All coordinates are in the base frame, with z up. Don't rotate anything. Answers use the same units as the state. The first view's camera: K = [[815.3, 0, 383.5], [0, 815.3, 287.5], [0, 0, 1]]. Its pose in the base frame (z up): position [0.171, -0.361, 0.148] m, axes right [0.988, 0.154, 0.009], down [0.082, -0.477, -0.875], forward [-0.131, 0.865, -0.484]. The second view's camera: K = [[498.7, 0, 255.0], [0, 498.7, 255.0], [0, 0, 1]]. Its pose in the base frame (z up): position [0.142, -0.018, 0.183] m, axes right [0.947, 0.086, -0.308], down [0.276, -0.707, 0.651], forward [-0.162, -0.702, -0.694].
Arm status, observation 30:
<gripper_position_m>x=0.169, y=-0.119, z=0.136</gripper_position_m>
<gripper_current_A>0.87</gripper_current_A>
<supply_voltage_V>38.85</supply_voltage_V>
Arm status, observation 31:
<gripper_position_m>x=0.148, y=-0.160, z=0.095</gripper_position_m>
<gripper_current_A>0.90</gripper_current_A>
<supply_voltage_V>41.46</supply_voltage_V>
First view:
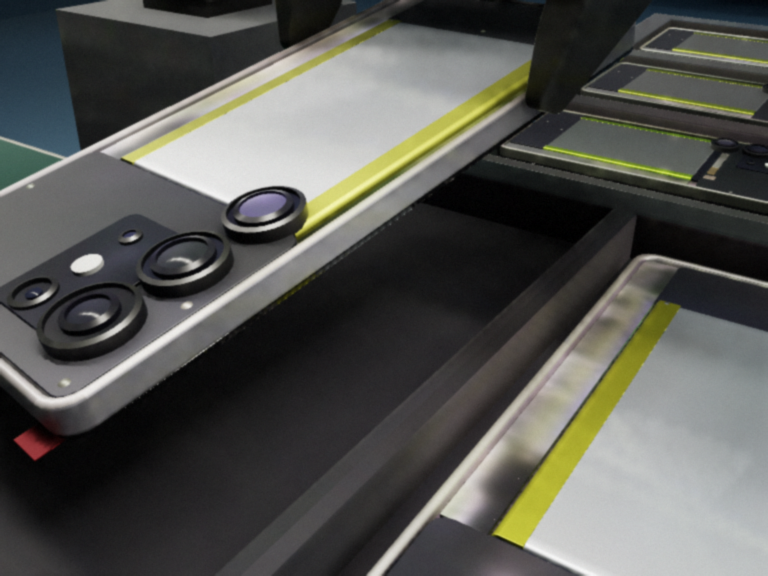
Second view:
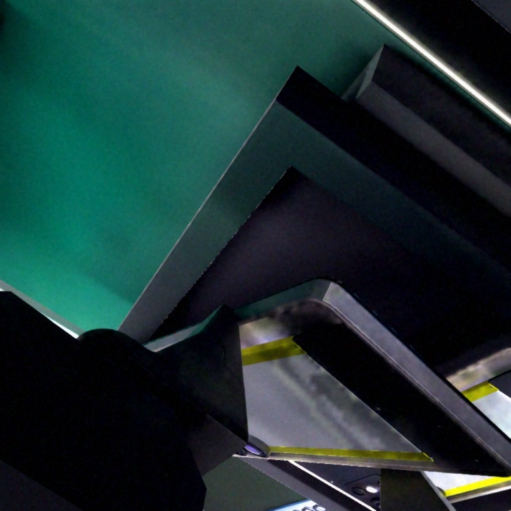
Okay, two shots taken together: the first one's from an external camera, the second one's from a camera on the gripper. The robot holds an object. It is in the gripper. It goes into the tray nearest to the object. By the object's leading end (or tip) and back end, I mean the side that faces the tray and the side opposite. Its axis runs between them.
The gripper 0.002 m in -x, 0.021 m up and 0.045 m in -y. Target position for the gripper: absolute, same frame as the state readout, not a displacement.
x=0.146, y=-0.205, z=0.116
